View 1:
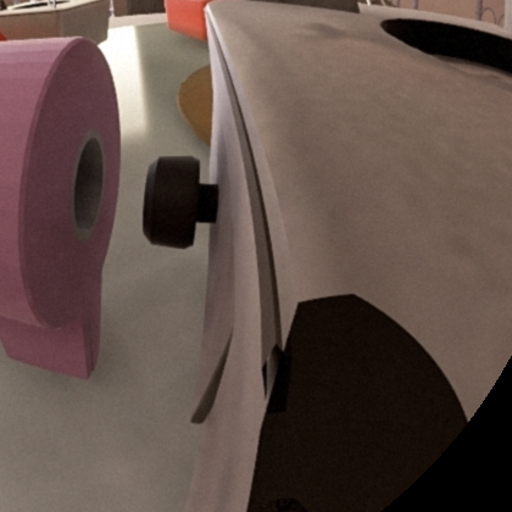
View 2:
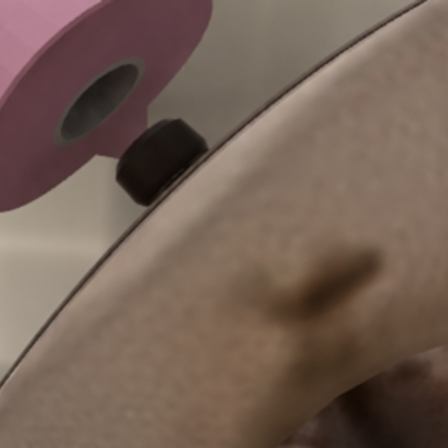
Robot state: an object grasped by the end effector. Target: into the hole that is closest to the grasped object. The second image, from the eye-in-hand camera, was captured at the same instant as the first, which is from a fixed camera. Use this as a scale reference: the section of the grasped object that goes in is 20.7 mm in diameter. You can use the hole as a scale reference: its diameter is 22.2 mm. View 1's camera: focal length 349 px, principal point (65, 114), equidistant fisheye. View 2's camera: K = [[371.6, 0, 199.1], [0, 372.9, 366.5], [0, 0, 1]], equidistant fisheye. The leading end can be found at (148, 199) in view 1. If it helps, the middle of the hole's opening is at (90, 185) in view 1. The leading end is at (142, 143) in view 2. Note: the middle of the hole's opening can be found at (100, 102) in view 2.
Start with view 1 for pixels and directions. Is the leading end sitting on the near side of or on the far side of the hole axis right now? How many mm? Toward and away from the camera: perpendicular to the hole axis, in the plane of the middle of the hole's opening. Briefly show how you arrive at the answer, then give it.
View 1: leading end at (148, 199), hole at (90, 185)
View 2: leading end at (142, 143), hole at (100, 102)
Let g be the gap along the axis, d the offset away from view 1's camera, and s the offset downward in view 1
s ≈ 2.0 mm
In view 1 it looks 13.2 mm out along the axis: 0.96 g + 0.28 d = 13.2
In view 2 it looks -0.5 mm across the axis (right is positive): 0.85 d - 0.52 s = -0.5
Solving: g = 13.6 mm, d = 0.6 mm
Final answer: Far side, 0.6 mm

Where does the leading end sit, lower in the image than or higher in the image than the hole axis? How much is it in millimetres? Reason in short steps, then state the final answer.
Leading end at (148, 199), hole at (90, 185)
Gap along the axis ≈ 13.5 mm
Pushed straight in, it lands at (90, 194)
Its miss has a component of 8.5 px toward the bottom of the picture
Scale that way ≈ 4.29 px/mm
Offset = 8.5 / 4.29 = 2.0 mm
Final answer: Lower, 2.0 mm
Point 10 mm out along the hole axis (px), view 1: (133, 189)
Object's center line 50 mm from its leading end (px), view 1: (357, 204)
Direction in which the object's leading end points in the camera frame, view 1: [-0.93, -0.02, 0.36]
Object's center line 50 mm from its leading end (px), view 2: (291, 301)
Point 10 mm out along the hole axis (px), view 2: (131, 130)
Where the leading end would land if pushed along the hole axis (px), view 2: (100, 105)
